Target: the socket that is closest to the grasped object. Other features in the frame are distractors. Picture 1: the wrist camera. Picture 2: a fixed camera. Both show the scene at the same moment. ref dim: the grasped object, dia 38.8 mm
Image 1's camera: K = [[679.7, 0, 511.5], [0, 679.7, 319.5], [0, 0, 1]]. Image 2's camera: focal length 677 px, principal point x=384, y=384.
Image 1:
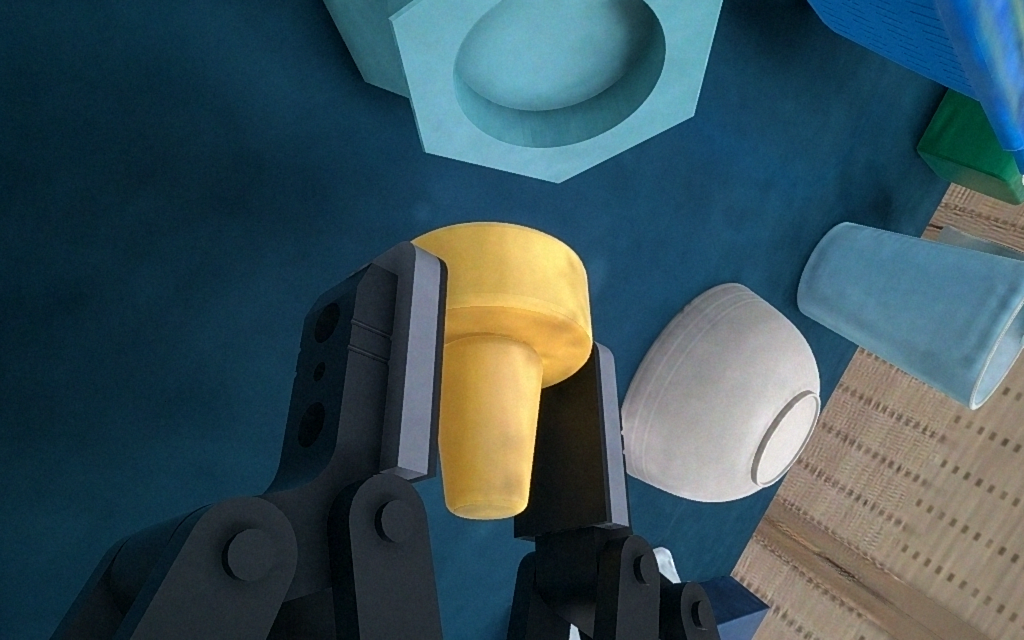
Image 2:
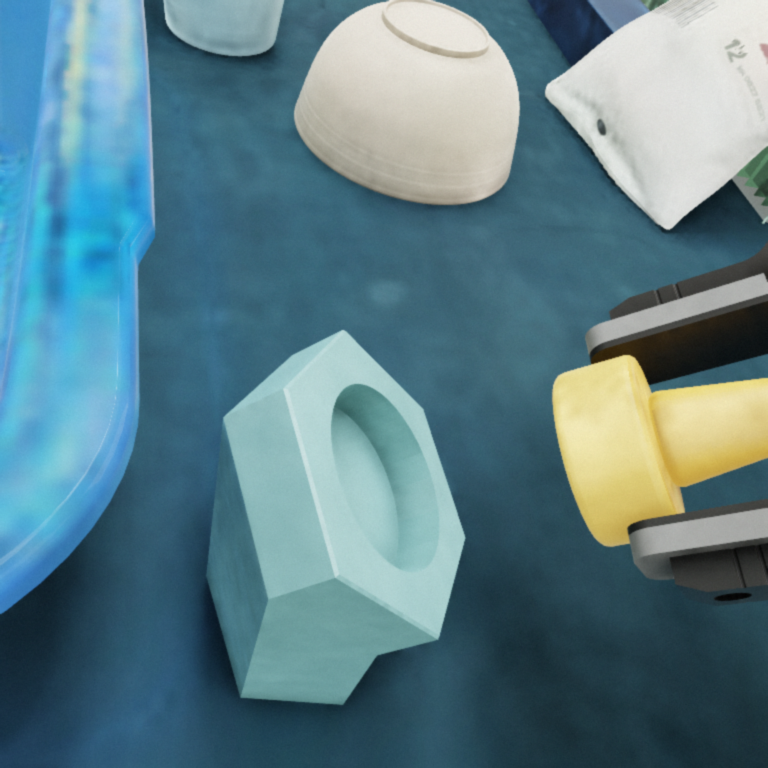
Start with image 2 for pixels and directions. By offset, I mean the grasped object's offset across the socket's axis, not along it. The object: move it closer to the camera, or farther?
Closer
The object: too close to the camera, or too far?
Too far
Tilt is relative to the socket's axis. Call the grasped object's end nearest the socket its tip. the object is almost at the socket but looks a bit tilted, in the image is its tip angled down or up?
its tip is angled up.
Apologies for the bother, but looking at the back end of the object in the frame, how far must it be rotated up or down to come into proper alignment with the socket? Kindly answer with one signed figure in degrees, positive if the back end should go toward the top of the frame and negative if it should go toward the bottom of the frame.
+6.1°
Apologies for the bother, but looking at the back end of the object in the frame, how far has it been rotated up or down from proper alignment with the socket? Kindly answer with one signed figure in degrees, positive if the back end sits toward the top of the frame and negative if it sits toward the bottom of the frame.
-6.1°
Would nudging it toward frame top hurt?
No
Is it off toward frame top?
No
